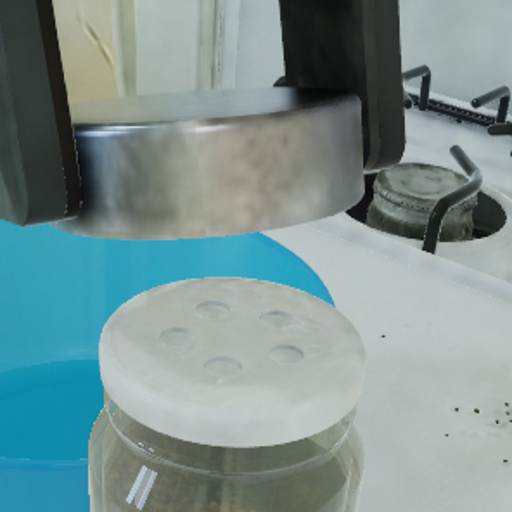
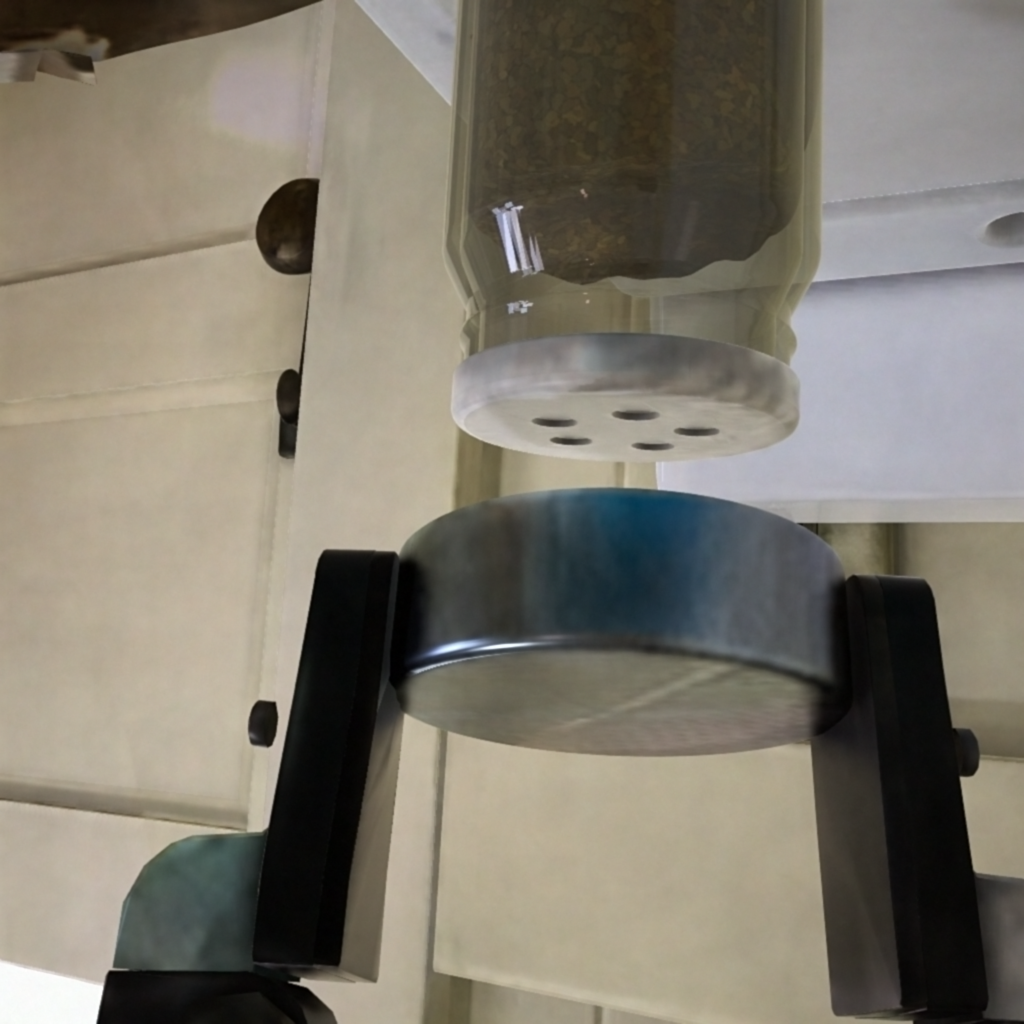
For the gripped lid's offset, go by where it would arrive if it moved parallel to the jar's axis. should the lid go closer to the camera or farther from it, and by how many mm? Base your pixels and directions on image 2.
farther from the camera, 8.8 mm
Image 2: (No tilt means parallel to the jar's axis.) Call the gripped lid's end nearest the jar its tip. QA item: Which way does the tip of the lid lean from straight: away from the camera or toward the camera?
The tip leans 15.4° away from the camera.
